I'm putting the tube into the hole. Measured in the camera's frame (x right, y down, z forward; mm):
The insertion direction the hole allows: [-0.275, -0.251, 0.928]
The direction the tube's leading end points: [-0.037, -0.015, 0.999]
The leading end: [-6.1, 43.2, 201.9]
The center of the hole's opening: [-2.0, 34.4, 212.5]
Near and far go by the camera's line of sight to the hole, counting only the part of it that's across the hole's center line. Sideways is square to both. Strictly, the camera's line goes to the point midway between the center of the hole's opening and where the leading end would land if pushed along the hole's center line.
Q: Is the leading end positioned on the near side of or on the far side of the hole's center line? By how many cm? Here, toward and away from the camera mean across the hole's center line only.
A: far side, 0.17 cm
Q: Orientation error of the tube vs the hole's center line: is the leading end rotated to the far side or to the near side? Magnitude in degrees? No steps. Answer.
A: far side, 19°
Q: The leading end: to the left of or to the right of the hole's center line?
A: left
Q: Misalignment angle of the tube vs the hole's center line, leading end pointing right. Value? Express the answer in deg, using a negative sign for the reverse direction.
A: 5
